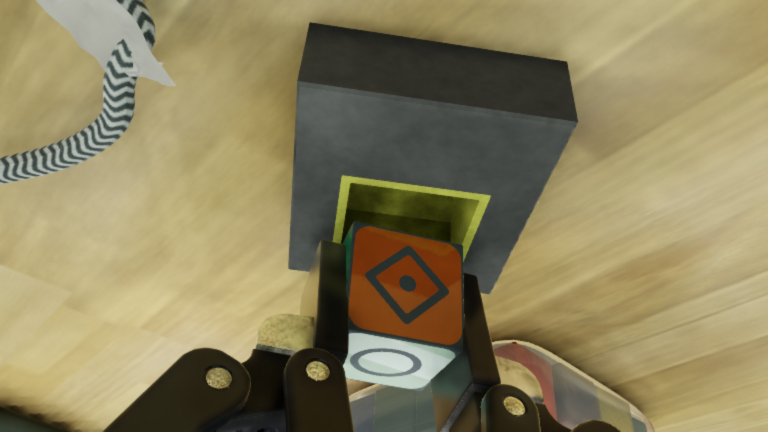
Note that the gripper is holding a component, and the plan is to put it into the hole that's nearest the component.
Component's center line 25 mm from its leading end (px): (386, 347)
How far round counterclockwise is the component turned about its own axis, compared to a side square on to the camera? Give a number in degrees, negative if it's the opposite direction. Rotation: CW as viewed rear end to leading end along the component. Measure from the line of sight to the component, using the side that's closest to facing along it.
-17
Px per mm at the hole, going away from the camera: 2.3
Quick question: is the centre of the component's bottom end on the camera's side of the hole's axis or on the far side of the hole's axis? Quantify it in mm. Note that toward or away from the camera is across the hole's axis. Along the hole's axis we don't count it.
Far side, 8 mm
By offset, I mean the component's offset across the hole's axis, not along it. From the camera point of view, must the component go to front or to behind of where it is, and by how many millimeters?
To front, 8 mm
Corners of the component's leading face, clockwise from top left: (353, 220), (463, 244), (423, 294), (326, 274)
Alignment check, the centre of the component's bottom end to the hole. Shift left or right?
Right
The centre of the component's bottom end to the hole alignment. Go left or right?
Right
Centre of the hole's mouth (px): (404, 230)
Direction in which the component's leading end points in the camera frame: [0.05, -0.82, 0.57]
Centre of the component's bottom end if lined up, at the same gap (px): (404, 242)
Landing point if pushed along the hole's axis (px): (392, 248)
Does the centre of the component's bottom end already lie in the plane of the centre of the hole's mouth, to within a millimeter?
No
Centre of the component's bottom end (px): (391, 260)
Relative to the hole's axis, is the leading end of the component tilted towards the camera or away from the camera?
Towards
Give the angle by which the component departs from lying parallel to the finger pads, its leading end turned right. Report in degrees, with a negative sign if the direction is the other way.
-1
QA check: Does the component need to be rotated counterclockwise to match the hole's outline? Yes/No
Yes
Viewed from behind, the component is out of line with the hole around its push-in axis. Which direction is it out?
Clockwise
